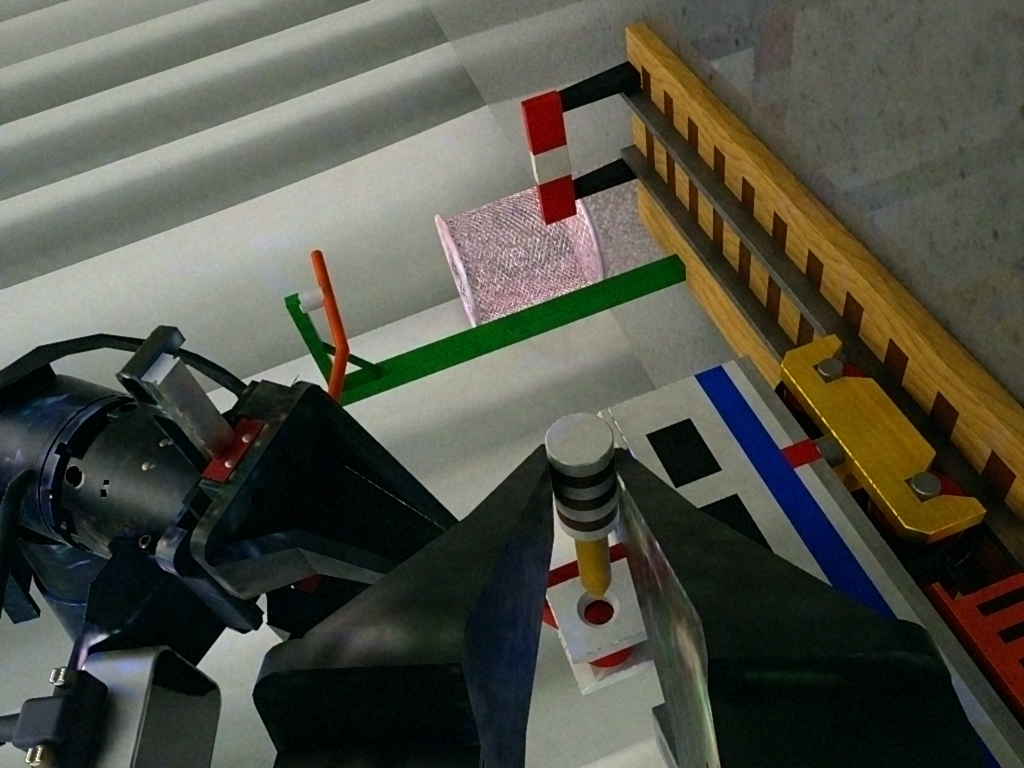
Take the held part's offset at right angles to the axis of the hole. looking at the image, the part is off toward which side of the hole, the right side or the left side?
the right side
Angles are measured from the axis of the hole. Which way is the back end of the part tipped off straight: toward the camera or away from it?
The back end is tipped away from the camera.
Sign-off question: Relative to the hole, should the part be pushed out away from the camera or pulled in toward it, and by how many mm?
Out away from the camera, 2.7 mm
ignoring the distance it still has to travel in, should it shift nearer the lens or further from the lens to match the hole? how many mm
further from the lens, 2.7 mm
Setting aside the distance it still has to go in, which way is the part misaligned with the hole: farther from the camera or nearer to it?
Nearer
